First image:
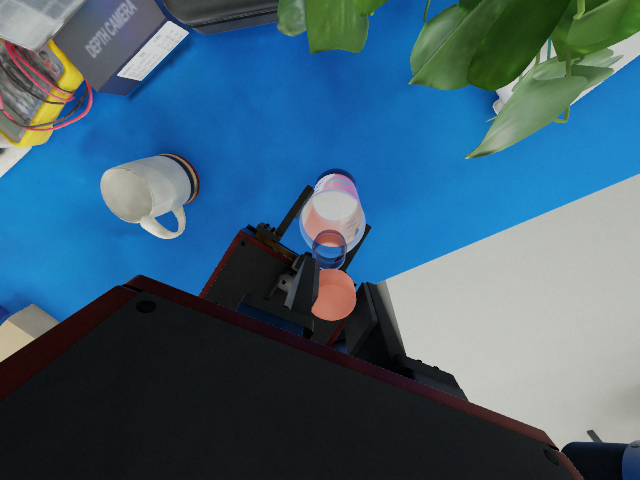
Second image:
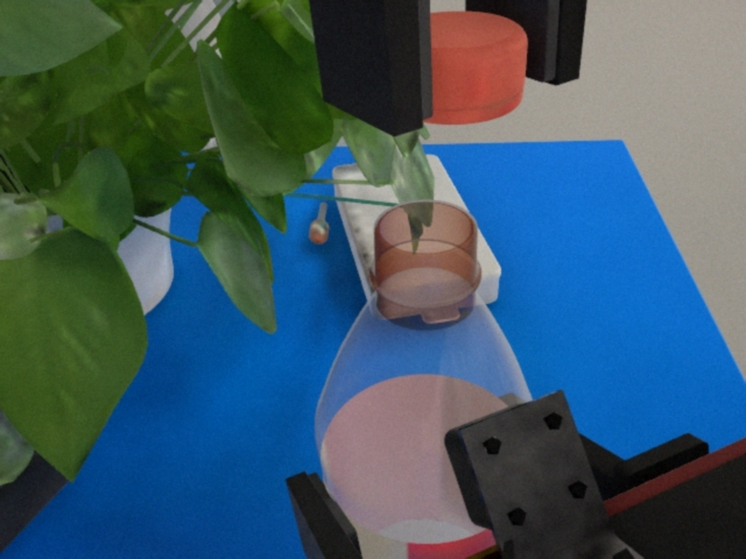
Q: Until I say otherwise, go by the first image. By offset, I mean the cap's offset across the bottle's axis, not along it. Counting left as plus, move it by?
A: 4 mm
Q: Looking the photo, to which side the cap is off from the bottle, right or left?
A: Right
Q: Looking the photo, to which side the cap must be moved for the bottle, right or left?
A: Left
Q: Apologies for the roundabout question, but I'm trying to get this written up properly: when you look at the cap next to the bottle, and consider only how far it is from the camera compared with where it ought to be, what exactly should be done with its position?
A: Move it closer to the camera
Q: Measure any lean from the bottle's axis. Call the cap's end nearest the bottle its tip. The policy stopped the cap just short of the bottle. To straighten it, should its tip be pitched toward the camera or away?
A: Its tip should be pitched toward the camera.
